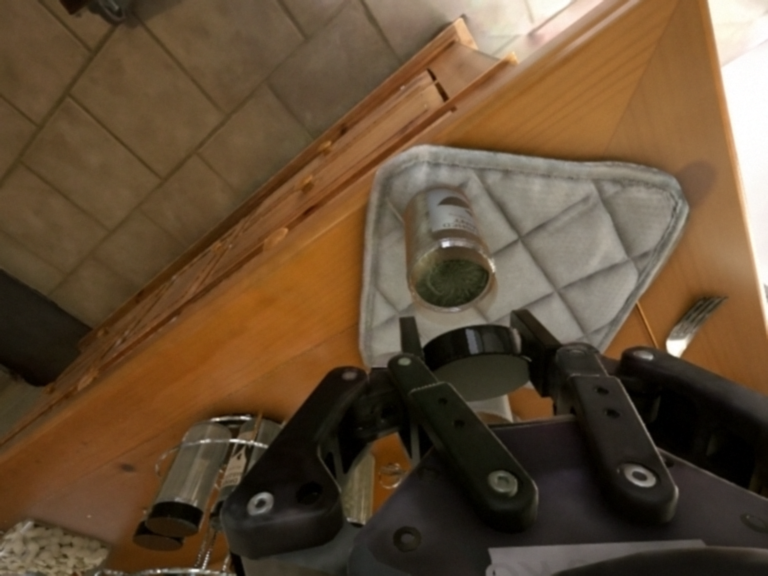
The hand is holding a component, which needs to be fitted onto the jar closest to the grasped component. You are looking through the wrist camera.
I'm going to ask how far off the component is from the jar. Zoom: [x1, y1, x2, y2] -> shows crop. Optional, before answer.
[330, 190, 580, 440]
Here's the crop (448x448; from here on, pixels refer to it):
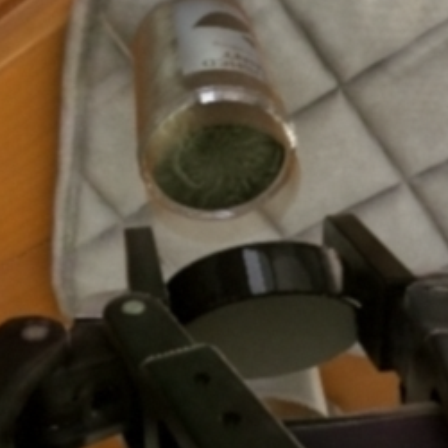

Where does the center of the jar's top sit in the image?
(222, 186)

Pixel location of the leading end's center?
(253, 293)

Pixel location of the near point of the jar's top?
(208, 122)

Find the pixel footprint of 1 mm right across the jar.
3.9

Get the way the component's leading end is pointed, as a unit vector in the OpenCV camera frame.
[-0.05, -0.77, 0.63]

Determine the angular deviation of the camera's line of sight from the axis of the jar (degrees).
38

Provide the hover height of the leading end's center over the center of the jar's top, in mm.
29

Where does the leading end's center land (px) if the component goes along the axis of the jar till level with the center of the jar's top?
(235, 213)

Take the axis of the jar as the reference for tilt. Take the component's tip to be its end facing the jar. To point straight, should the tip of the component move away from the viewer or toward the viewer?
away

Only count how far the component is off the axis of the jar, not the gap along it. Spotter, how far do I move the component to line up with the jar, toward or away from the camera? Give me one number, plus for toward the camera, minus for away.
+10 mm

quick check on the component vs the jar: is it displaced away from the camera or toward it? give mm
away from the camera, 10 mm
